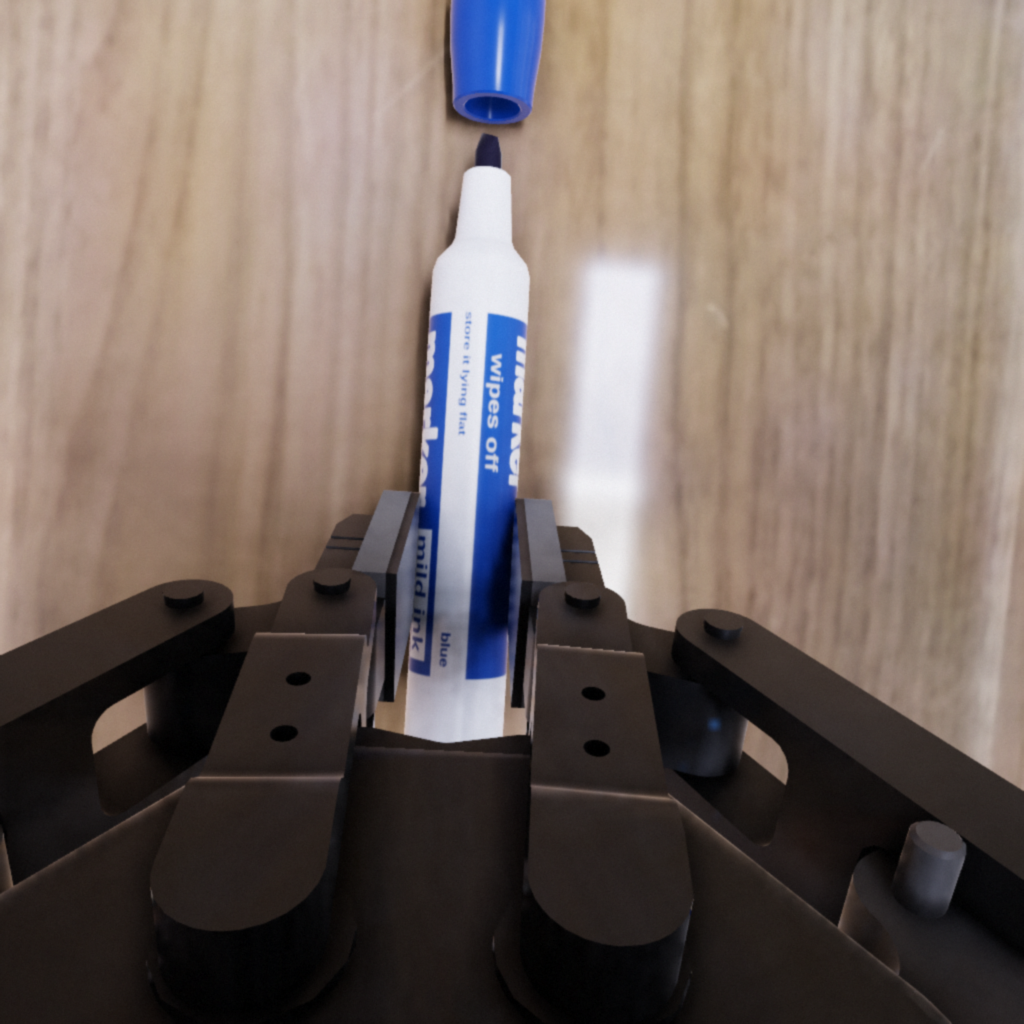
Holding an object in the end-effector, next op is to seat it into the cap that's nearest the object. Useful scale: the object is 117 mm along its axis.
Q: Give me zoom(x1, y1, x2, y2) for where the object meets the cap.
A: zoom(350, 30, 650, 330)
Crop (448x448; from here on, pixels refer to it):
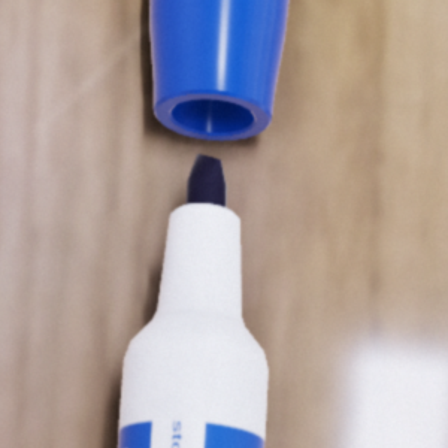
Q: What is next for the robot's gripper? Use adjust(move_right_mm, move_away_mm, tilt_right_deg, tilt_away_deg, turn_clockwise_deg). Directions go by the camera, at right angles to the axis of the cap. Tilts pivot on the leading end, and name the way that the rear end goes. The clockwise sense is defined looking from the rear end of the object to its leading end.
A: adjust(0.8, 5.8, 0, 4, 0)
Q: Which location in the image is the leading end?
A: [204, 149]
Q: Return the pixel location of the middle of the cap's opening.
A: [212, 118]
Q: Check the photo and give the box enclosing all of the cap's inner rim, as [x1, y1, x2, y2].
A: [172, 100, 253, 134]
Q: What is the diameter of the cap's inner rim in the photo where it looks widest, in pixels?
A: 82 px
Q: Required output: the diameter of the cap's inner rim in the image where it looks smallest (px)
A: 33 px
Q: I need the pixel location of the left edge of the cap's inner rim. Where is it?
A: [171, 114]
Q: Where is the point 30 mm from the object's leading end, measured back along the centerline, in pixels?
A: [190, 388]
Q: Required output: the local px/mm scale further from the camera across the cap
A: 3.2
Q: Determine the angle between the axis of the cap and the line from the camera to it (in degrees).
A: 68°
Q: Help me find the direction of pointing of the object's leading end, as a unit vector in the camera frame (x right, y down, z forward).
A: [0.06, -1.00, 0.01]
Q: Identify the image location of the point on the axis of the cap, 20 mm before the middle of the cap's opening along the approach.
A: [203, 275]
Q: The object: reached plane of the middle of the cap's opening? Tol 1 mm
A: no
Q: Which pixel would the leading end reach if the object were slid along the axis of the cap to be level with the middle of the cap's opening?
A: [207, 98]
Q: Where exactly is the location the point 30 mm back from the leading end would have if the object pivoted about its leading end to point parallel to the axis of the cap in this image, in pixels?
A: [191, 392]
